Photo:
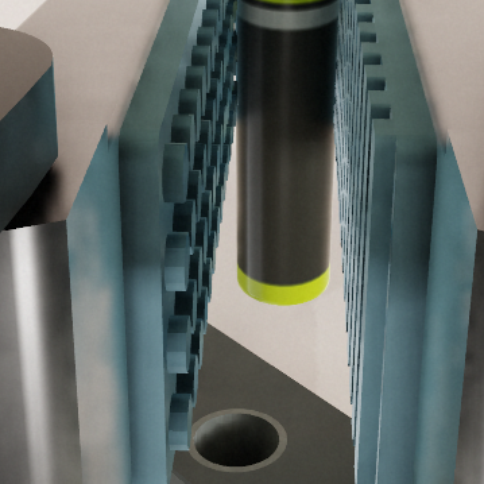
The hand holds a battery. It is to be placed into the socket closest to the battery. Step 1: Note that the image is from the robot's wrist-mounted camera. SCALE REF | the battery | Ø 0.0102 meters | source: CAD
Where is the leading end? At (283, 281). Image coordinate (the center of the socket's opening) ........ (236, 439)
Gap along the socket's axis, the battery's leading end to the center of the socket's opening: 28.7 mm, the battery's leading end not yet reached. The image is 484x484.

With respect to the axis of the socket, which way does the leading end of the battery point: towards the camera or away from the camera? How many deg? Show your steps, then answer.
Leading end at (283, 281)
30 mm back along its center line: (287, 33)
If it were straight, that would be at (285, 21)
The difference has a component of 10.7 px towards the camera
At about 3.09 px/mm, that's 10.7 / 3.09 = 3.5 mm
Its back end leans asin(3.5 / 30) = 7° that way, so its leading end points away from the camera
Final answer: away, 7 degrees
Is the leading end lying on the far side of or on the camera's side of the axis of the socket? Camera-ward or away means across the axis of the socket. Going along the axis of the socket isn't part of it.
camera's side
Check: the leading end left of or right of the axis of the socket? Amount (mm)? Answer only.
right, 5.6 mm
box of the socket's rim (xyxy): [193, 413, 279, 466]
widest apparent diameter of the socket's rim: 85 px
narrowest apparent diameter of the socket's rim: 53 px
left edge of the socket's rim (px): (193, 439)
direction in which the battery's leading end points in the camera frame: [-0.01, 0.86, 0.51]
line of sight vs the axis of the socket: 52 degrees
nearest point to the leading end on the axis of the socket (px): (234, 241)
